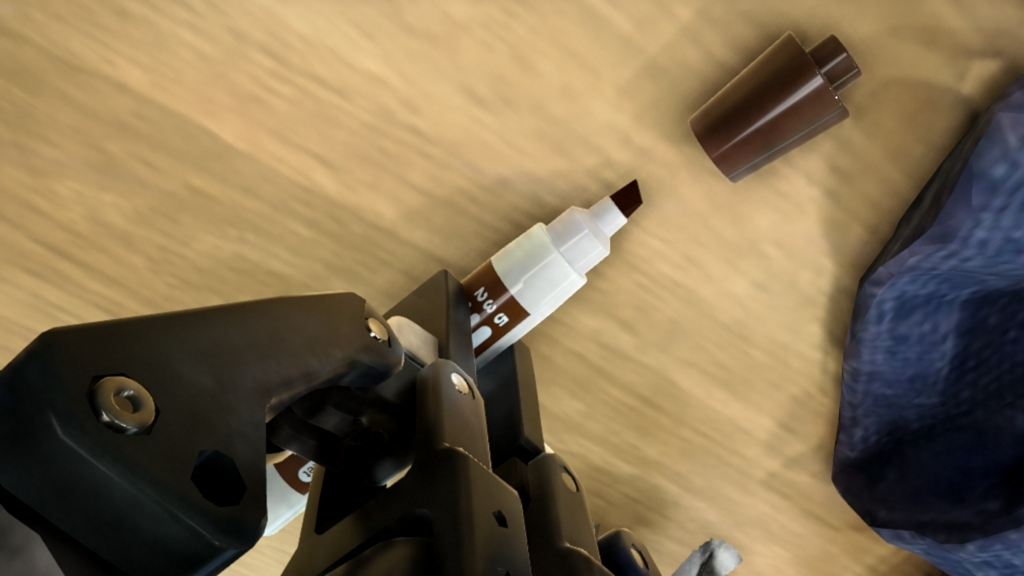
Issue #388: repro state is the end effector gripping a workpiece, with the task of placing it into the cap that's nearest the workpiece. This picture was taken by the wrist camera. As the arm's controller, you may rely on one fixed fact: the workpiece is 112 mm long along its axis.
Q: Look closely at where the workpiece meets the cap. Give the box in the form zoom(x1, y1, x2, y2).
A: zoom(510, 40, 820, 350)
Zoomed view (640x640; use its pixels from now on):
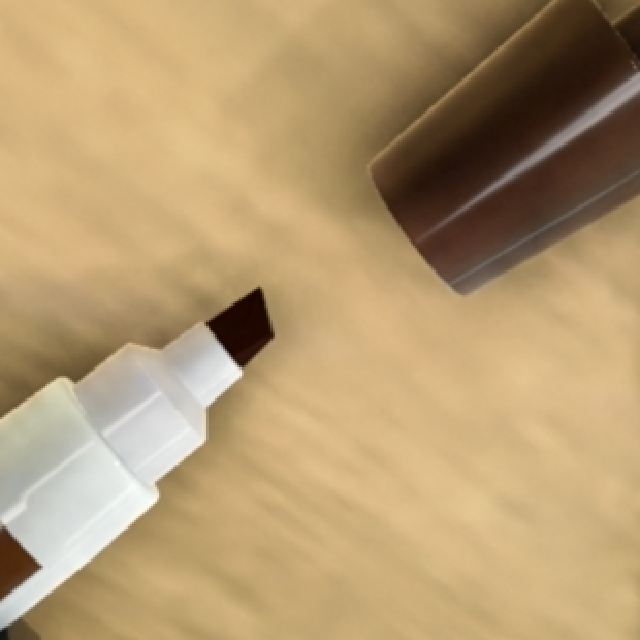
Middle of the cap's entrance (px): (416, 230)
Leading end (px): (272, 301)
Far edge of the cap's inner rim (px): (424, 224)
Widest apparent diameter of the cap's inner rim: 150 px
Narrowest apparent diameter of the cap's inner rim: 21 px
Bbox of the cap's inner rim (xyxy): [371, 169, 461, 291]
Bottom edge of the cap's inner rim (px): (461, 291)
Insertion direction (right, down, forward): [0.73, -0.53, -0.42]
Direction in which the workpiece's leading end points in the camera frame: [0.77, -0.61, -0.19]
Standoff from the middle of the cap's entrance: 15.2 mm
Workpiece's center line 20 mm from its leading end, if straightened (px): (116, 415)
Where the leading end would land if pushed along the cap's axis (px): (402, 205)

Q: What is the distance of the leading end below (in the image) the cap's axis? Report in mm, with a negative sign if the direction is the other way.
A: -2.6

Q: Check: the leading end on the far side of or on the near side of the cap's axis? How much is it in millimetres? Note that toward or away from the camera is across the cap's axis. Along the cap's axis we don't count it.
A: Far side, 2.0 mm

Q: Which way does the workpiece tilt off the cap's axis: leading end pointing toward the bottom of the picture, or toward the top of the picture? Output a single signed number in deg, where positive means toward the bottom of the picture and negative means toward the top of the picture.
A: -3

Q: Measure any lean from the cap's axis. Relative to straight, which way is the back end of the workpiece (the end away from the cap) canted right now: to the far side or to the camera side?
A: Camera side

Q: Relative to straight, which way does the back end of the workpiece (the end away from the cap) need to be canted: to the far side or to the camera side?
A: Far side
